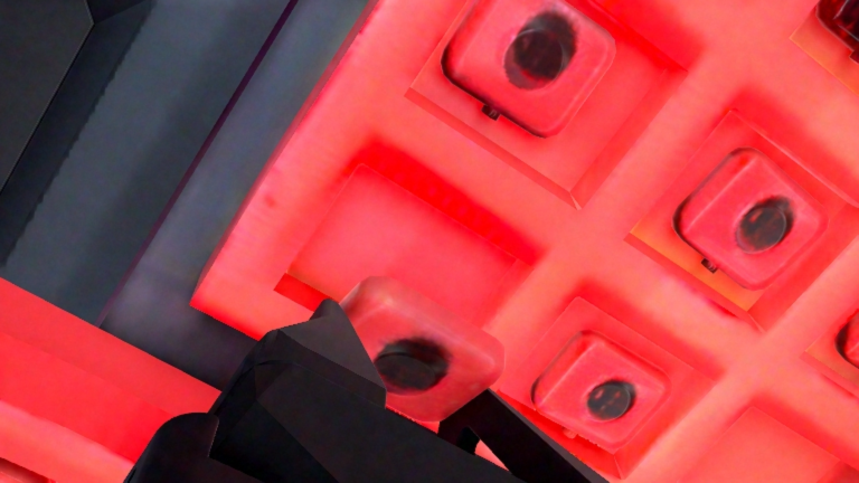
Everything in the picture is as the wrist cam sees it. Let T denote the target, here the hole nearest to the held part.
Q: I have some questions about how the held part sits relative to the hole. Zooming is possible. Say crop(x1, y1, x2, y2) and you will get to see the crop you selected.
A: crop(200, 60, 620, 480)
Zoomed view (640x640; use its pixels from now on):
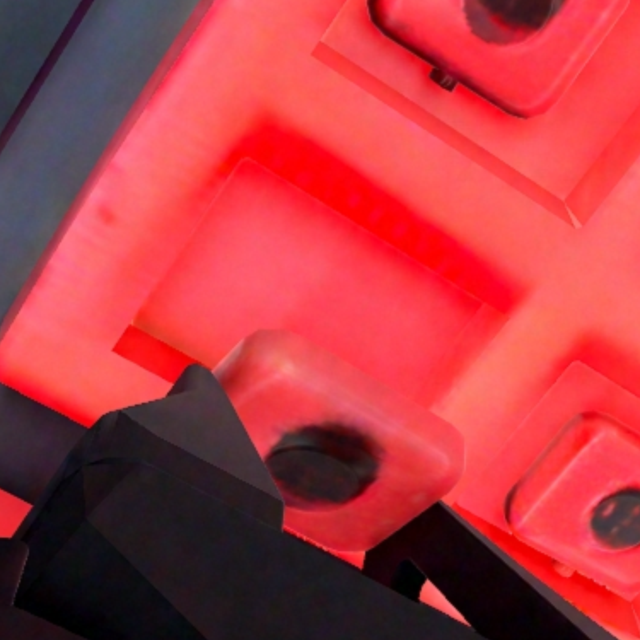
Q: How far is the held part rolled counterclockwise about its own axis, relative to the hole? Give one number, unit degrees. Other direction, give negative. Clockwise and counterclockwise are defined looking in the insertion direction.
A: -0.8
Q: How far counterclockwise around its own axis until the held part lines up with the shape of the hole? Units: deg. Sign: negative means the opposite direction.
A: 0.8
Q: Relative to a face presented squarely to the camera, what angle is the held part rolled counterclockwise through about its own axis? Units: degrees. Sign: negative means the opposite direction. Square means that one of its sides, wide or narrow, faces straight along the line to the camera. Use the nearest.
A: -25.9
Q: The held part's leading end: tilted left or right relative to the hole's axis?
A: right
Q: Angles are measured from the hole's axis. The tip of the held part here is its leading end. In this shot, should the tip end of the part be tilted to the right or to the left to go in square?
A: It should be tilted to the left.
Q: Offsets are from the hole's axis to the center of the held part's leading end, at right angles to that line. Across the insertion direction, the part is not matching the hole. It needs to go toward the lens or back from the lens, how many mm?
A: Back from the lens, 3.1 mm.
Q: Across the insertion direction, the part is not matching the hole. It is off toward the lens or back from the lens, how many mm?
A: Toward the lens, 3.1 mm.
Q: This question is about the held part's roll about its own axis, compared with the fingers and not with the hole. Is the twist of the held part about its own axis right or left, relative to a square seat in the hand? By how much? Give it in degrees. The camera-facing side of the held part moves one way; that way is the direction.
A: right, 1.2°
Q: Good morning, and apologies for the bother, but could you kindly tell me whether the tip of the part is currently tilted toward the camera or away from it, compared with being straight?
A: Toward
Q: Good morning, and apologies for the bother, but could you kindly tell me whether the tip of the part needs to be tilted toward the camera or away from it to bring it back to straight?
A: Away
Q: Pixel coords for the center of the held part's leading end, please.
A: [318, 429]
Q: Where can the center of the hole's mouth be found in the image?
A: [312, 334]
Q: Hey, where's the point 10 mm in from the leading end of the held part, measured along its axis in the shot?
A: [307, 477]
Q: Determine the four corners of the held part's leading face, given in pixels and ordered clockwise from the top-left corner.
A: [267, 308], [484, 437], [360, 530], [159, 421]
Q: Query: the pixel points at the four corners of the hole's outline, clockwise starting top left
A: [243, 152], [511, 317], [371, 491], [109, 350]
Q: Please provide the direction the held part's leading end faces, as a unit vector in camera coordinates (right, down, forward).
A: [0.14, -0.66, 0.74]
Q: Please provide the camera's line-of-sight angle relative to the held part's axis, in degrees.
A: 50.0°
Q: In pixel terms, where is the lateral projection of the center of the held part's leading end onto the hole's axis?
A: [321, 445]
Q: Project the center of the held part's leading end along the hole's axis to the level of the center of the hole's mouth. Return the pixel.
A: [308, 320]
